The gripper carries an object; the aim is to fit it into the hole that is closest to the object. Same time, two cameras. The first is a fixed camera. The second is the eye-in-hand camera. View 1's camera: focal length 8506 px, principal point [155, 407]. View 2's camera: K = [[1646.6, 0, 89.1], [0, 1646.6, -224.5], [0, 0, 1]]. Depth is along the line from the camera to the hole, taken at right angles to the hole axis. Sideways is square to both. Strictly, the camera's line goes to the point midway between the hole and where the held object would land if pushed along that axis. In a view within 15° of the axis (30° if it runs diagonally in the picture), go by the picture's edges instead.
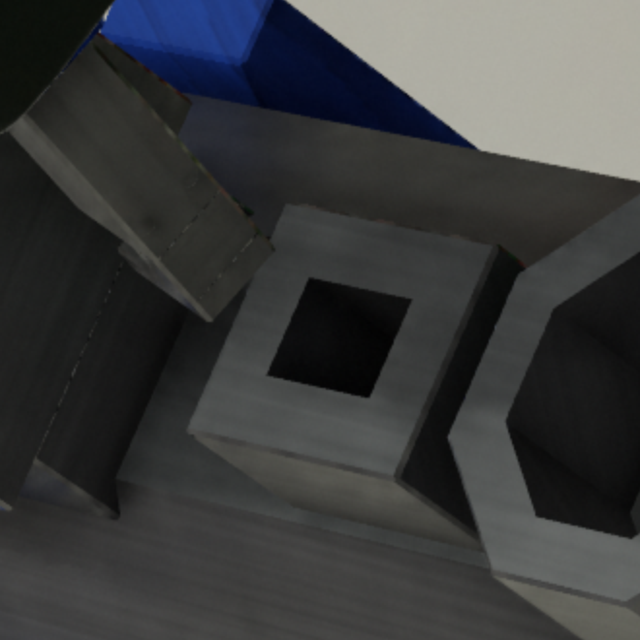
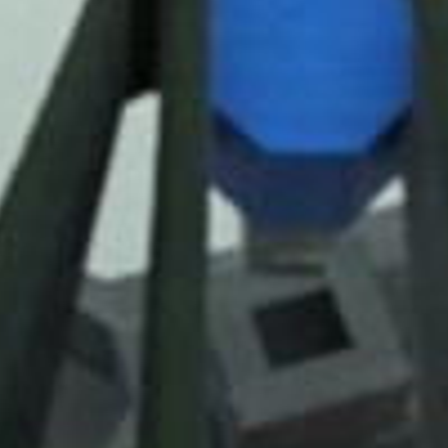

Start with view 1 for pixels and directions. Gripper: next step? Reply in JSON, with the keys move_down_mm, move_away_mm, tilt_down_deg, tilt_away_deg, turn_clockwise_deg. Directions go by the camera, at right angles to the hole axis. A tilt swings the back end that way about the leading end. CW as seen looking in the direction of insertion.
{"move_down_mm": -1.0, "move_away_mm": 2.6, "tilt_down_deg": 9, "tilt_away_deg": 1, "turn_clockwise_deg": -17}
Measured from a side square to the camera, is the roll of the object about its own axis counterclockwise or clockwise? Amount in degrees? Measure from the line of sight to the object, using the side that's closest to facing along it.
counterclockwise, 9 degrees
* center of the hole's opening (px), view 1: [339, 337]
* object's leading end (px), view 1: [206, 260]
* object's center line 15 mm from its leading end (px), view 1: [84, 124]
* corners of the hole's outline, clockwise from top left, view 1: [309, 276], [413, 298], [369, 399], [265, 376]
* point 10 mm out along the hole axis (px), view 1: [243, 268]
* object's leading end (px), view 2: [283, 243]
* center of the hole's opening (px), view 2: [301, 328]
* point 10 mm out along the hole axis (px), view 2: [308, 281]
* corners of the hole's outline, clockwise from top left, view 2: [247, 307], [331, 285], [356, 348], [270, 372]
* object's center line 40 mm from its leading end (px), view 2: [305, 59]
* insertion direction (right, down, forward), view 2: [0.03, 0.68, 0.73]
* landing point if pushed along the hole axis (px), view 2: [274, 318]
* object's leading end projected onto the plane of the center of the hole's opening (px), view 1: [354, 368]
